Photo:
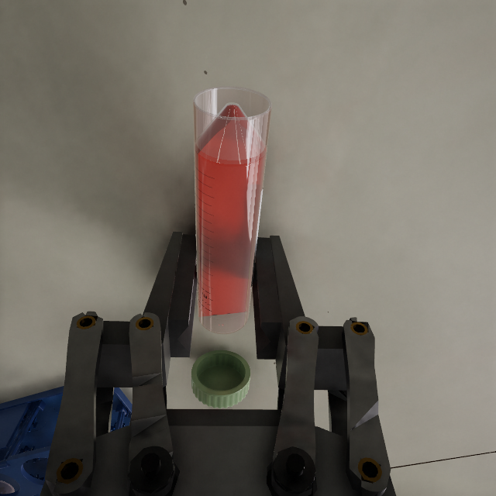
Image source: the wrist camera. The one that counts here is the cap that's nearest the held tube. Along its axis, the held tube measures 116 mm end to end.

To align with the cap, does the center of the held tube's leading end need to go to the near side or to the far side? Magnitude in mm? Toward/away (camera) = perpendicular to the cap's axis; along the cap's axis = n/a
4.0 mm to the near side
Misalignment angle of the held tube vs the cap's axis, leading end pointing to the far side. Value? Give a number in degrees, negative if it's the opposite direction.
+13
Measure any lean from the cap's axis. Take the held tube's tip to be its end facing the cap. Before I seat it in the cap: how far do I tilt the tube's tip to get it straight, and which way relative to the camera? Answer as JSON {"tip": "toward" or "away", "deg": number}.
{"tip": "toward", "deg": 13}
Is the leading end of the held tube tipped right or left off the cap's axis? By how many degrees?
0 degrees
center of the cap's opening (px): (221, 371)
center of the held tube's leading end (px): (223, 313)
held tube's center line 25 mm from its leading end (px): (224, 281)
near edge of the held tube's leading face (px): (222, 334)
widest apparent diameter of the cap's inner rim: 49 px
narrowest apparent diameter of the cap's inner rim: 37 px
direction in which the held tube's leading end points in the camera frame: [-0.07, 0.73, 0.67]
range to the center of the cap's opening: 24.2 cm
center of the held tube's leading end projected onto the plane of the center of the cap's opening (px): (220, 366)
